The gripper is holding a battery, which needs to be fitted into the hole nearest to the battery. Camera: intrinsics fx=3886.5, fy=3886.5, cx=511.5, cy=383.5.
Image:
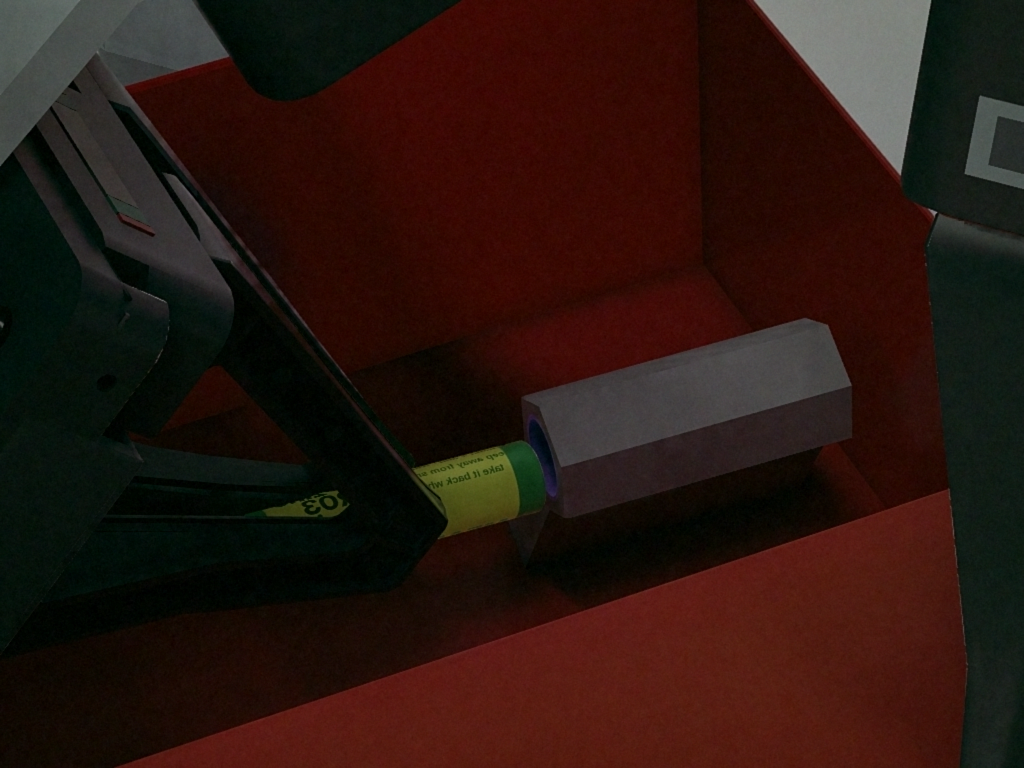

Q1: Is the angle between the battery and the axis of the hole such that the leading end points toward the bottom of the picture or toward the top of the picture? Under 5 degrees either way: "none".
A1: none

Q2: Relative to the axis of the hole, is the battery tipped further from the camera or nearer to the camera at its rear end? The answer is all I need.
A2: nearer

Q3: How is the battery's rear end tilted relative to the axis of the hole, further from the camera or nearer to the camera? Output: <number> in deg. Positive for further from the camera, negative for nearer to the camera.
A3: -6.8

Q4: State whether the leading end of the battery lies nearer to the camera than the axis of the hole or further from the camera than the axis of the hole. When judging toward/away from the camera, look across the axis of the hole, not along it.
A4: nearer

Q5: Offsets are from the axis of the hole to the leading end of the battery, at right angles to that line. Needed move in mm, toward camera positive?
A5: -1.9 mm

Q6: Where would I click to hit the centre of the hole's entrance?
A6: (542,457)

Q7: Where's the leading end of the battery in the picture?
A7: (539,473)

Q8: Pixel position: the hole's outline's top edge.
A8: (531,418)

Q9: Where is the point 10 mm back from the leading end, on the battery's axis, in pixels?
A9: (473,490)

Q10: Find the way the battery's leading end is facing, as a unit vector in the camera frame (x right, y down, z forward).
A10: [0.91, -0.23, 0.34]

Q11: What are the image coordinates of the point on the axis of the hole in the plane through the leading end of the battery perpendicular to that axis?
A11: (532,460)

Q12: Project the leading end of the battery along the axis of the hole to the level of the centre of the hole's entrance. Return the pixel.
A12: (549,470)
